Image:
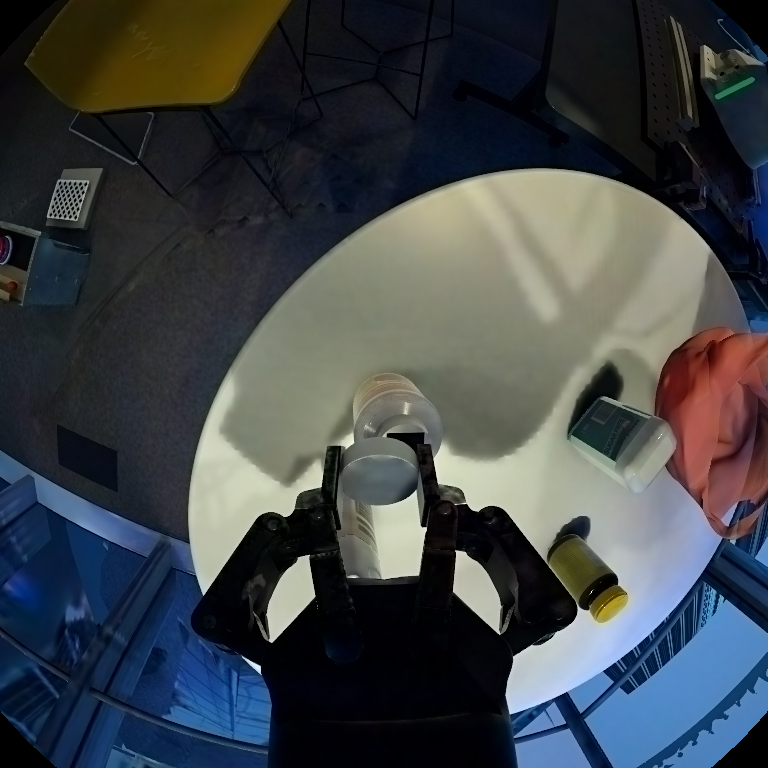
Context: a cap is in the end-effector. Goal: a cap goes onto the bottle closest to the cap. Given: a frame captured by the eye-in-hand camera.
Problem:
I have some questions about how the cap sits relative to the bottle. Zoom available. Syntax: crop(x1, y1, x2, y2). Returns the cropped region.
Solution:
crop(300, 380, 480, 560)
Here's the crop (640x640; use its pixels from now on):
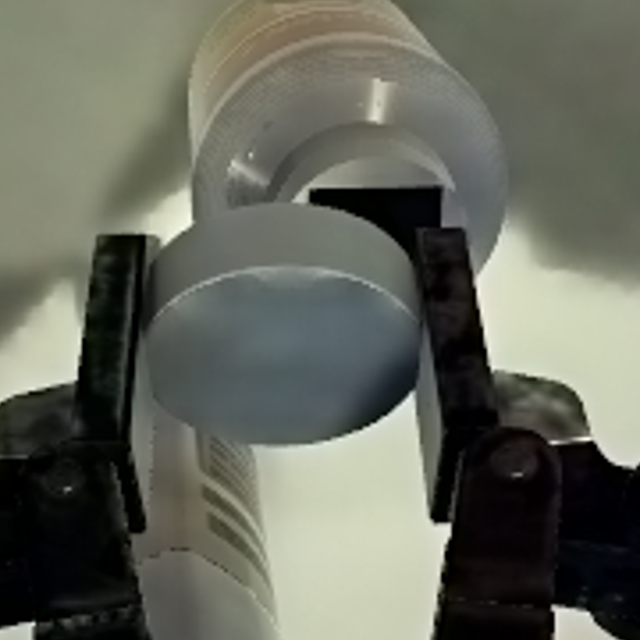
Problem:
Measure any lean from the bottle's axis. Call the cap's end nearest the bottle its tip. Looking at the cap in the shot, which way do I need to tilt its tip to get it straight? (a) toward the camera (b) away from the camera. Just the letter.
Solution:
b
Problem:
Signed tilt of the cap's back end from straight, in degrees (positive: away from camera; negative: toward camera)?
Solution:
+22°
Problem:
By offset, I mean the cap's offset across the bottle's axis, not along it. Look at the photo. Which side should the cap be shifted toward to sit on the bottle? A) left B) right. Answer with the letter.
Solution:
B
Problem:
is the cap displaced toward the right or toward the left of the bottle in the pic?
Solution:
toward the left
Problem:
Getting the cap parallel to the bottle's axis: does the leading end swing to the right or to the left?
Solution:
Left
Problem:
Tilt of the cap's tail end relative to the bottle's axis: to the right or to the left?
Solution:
Left
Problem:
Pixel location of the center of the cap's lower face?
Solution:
(280, 301)
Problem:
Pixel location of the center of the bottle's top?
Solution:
(373, 250)
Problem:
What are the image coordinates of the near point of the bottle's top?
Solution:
(348, 160)
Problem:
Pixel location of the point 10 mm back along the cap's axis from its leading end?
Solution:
(282, 354)
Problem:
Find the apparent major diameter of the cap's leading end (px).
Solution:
274 px
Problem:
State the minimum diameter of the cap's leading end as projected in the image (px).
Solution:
181 px
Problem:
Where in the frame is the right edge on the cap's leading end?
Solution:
(416, 277)
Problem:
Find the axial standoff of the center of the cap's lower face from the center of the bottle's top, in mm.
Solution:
15.3 mm
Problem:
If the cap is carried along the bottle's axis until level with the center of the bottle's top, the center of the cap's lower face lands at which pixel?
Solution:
(272, 259)
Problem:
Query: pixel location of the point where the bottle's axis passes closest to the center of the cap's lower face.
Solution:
(390, 291)
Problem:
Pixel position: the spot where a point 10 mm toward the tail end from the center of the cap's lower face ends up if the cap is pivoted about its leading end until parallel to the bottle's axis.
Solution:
(286, 332)
